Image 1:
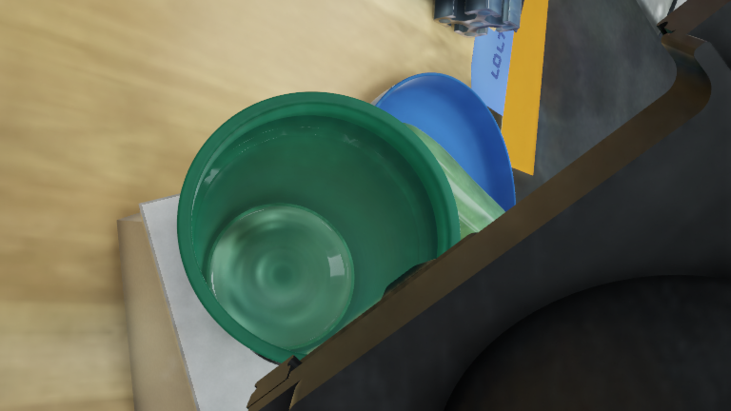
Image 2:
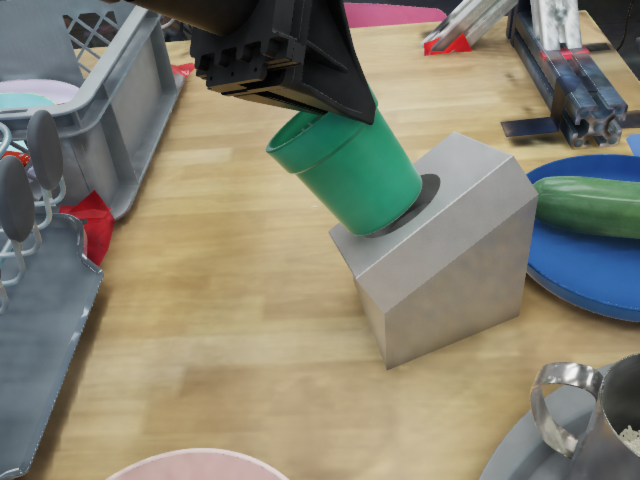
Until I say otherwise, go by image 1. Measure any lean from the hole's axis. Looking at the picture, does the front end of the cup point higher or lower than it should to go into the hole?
lower
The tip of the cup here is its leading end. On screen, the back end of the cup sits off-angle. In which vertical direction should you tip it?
Down
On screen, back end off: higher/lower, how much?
Higher, 2°
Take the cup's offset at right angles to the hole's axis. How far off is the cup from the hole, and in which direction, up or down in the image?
3.3 mm up
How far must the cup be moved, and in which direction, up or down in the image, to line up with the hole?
3.3 mm down
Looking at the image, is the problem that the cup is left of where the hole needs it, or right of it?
It's left of it.
